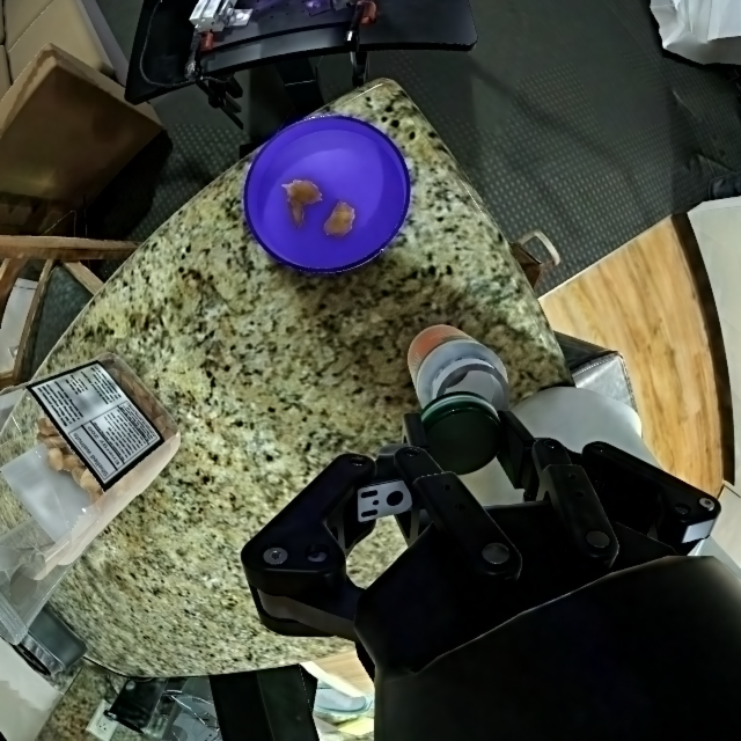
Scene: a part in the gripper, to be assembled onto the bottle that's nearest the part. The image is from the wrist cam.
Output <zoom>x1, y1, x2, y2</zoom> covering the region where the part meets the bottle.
<zoom>360, 340, 570, 550</zoom>
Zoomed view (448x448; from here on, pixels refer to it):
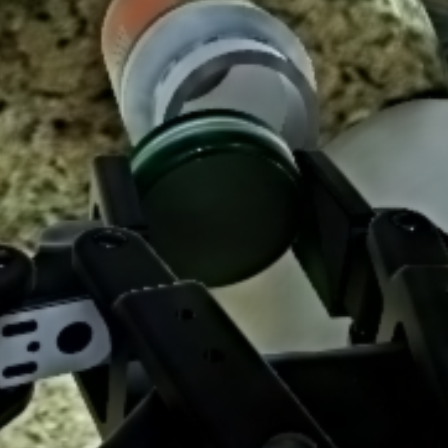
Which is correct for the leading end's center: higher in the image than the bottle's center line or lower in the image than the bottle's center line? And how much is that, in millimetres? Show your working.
Leading end at (206, 184), bottle at (243, 130)
Gap along the axis ≈ 6.8 mm
Pushed straight on, it lands at (200, 173)
Its miss has a component of 42.1 px toward the bottom of the picture
Scale that way ≈ 4.14 px/mm
Offset = 42.1 / 4.14 = 10.2 mm
Answer: 10.2 mm lower
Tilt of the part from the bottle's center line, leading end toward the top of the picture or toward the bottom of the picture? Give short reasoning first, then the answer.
Leading end at (206, 184)
10 mm back along its center line: (214, 212)
If it were straight, that would be at (215, 202)
The difference has a component of 10.3 px toward the bottom of the picture
At about 4.36 px/mm, that's 10.3 / 4.36 = 2.4 mm
Its tail end leans asin(2.4 / 10) = 14° that way, so its leading end points toward the top of the picture
Answer: up
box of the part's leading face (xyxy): [117, 107, 292, 252]
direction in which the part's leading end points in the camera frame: [0.02, -0.46, 0.89]
